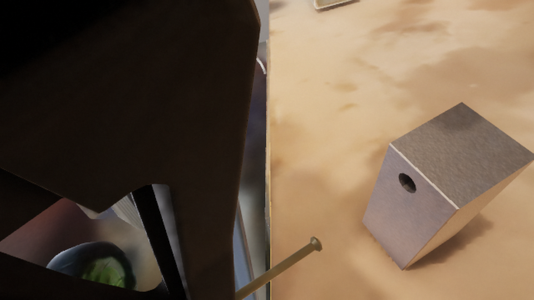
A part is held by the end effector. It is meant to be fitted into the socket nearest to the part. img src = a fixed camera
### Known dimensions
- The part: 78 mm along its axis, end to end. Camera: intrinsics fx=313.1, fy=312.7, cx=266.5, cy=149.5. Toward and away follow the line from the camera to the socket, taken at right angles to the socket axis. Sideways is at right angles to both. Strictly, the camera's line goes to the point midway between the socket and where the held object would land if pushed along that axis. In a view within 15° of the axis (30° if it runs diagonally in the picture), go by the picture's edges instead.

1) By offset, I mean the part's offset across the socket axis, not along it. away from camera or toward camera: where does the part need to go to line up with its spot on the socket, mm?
toward camera, 2 mm
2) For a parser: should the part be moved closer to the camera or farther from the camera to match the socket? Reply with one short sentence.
It should be moved closer to the camera.
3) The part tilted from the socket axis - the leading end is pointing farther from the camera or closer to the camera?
farther
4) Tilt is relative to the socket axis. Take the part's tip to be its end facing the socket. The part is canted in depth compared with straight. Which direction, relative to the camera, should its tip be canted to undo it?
Toward the camera
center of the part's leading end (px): (318, 242)
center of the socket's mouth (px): (407, 183)
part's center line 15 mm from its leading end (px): (277, 270)
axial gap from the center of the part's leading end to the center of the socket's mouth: 34 mm
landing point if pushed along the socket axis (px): (406, 188)
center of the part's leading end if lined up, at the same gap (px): (317, 238)
